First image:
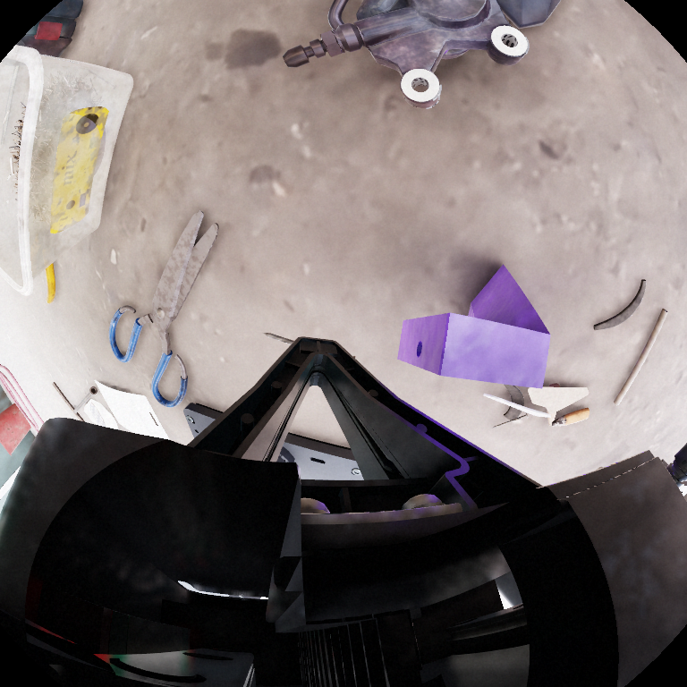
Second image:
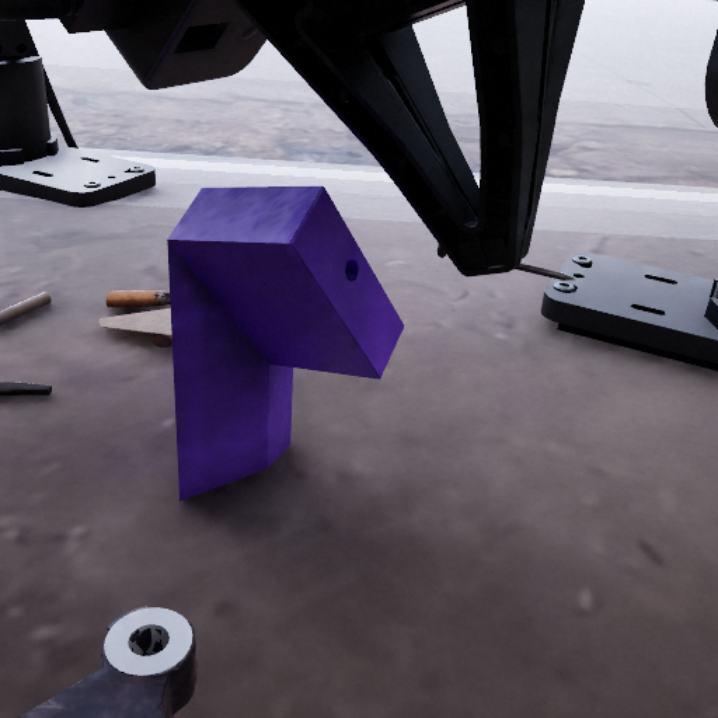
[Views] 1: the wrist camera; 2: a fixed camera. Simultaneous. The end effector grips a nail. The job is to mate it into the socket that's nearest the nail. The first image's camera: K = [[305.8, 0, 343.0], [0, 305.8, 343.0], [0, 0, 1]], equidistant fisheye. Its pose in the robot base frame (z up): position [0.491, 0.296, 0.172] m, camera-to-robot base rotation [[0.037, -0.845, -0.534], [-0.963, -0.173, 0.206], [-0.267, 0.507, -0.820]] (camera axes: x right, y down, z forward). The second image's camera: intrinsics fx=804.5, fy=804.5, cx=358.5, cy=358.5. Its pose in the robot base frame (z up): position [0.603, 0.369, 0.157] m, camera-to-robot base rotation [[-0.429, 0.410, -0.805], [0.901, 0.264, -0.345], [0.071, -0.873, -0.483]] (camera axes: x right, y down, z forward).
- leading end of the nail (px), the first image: [354, 362]
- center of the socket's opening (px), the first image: [419, 349]
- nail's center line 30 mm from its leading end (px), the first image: [271, 335]
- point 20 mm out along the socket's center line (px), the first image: [363, 340]
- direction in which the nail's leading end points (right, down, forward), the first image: [0.95, 0.30, -0.03]
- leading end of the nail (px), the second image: [441, 248]
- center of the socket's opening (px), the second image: [352, 270]
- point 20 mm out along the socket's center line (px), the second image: [422, 273]
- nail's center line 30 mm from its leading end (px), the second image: [559, 275]
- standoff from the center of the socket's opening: 22 mm
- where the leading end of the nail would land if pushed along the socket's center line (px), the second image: [363, 246]
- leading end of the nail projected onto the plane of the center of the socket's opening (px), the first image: [415, 371]
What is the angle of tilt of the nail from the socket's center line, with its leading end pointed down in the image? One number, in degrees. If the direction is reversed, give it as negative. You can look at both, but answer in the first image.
9
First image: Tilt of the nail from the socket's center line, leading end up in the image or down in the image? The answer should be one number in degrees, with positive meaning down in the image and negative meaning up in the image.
9
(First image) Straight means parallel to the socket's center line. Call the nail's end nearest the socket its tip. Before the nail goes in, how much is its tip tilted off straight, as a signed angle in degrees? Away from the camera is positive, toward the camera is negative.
-4°
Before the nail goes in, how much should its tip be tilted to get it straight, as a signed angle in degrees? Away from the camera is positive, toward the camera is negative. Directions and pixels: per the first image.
+4°
